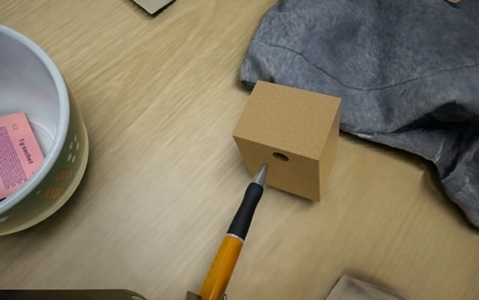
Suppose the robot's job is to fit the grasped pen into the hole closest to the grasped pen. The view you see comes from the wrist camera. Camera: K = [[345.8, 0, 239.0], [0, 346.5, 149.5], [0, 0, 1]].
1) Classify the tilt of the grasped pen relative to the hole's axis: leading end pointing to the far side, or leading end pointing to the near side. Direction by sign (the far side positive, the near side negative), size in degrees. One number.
11

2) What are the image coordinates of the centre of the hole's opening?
(280, 157)

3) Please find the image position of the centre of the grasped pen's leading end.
(266, 163)

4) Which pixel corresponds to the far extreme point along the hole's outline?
(279, 159)

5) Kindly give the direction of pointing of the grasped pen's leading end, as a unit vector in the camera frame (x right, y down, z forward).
[0.37, -0.77, 0.52]

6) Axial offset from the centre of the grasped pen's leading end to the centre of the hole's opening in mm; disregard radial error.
7.3 mm

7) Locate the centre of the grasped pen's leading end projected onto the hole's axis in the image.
(276, 167)

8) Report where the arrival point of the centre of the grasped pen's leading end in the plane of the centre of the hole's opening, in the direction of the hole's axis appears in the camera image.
(270, 153)

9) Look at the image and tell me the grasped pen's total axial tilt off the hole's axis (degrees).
11
